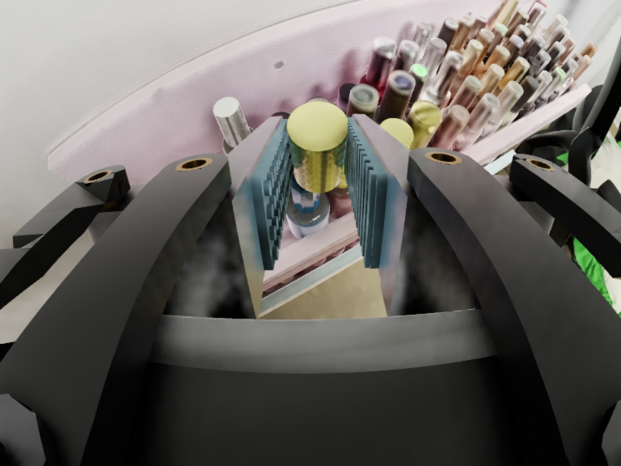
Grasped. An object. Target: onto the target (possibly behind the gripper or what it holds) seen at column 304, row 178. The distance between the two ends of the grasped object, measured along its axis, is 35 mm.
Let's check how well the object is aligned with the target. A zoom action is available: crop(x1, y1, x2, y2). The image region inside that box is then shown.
crop(210, 100, 390, 280)
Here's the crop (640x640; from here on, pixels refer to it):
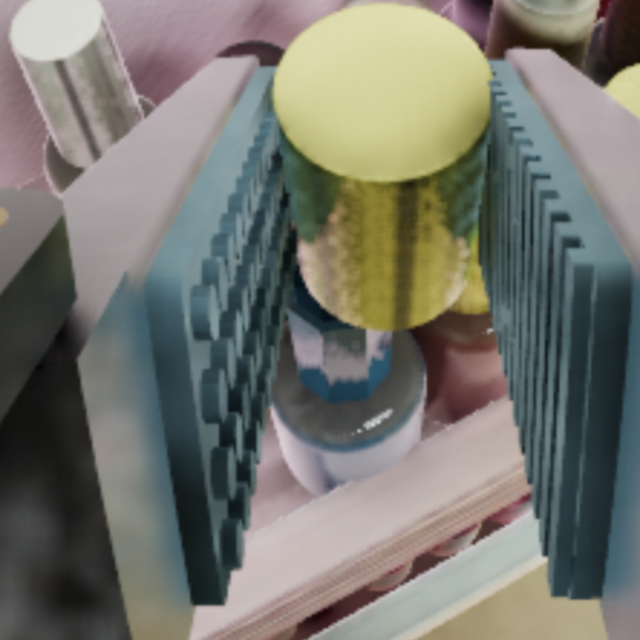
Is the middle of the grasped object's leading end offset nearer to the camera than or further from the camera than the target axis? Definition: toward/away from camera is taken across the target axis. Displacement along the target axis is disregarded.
nearer
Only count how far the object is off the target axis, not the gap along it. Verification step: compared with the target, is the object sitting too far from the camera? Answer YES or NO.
NO
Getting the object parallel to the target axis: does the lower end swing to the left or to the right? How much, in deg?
1° left
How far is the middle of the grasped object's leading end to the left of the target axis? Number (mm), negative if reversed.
-6.5
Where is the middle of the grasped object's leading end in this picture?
(385, 251)
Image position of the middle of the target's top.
(336, 280)
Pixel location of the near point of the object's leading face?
(389, 332)
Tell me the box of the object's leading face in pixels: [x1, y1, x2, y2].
[299, 176, 472, 332]
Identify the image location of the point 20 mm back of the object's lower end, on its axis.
(384, 168)
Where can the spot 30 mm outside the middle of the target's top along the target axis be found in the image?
(328, 172)
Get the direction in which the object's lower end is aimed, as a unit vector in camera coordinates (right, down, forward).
[0.03, 0.25, 0.97]
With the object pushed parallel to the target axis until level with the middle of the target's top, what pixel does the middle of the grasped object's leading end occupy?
(384, 322)
